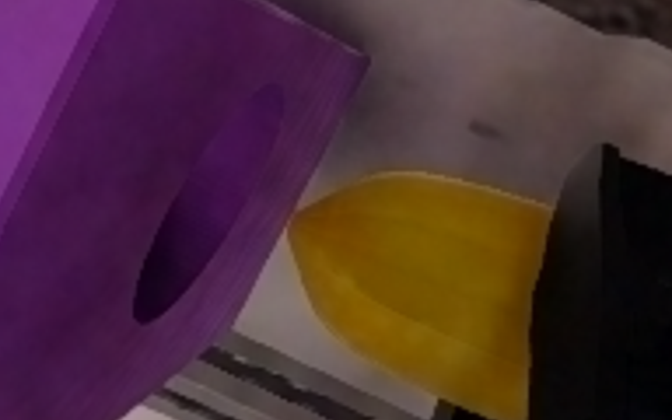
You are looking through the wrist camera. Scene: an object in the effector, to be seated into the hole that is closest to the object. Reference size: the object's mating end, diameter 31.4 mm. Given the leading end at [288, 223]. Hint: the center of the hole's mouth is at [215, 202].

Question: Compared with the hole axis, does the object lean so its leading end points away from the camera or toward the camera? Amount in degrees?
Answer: 10° toward

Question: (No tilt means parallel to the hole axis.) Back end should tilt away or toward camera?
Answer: toward

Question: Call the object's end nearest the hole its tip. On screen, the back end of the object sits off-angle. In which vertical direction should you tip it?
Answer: Down

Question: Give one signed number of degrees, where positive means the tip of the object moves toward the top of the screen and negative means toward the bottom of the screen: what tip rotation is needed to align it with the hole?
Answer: 7

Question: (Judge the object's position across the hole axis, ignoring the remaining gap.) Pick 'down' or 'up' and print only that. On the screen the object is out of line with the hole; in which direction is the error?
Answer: up

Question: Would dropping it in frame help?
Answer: Yes

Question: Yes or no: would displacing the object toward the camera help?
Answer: Yes

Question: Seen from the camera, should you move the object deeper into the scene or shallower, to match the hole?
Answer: Shallower

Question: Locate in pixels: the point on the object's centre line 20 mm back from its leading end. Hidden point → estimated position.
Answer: [428, 275]

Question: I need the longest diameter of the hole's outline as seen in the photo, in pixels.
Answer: 277

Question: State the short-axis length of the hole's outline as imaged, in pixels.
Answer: 64

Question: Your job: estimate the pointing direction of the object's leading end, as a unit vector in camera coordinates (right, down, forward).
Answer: [-0.88, -0.36, -0.32]

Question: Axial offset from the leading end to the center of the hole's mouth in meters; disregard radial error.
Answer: 0.0087 m

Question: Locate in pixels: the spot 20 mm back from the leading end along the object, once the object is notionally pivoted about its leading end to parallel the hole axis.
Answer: [423, 293]
